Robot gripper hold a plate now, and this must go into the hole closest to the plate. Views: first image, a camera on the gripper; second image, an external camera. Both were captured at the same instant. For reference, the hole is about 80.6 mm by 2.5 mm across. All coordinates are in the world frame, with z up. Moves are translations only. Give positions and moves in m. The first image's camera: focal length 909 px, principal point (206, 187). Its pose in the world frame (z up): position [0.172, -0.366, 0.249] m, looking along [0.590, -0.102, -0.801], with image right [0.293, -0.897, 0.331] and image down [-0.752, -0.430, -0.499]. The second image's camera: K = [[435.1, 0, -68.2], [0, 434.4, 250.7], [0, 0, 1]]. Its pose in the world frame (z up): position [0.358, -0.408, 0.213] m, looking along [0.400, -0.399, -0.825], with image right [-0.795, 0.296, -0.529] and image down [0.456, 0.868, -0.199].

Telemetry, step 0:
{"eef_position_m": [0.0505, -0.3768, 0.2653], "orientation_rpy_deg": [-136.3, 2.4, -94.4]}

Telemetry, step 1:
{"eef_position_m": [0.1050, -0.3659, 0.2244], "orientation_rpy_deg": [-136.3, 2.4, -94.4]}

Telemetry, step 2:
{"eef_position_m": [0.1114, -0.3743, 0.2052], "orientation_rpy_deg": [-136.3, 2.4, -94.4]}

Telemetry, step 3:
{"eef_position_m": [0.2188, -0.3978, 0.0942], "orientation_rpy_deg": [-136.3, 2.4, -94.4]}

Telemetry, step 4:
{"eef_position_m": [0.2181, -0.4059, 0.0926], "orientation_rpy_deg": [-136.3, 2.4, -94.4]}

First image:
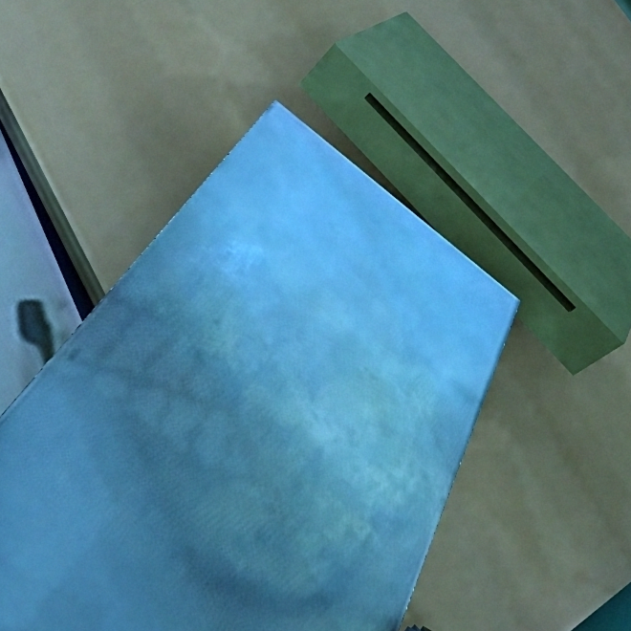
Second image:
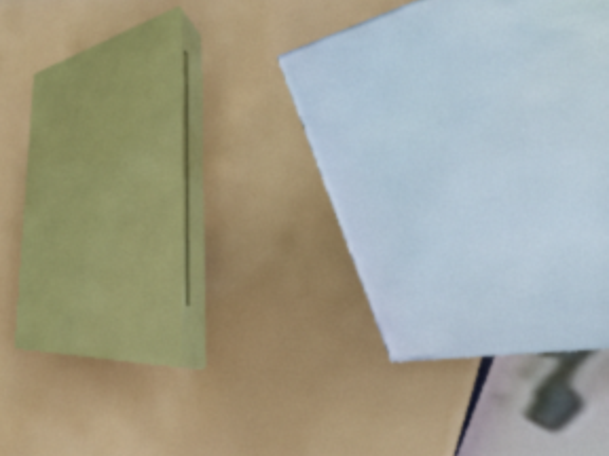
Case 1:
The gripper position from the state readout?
[0.2181, -0.4059, 0.0926]

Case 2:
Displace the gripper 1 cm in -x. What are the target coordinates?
[0.2081, -0.4059, 0.0926]
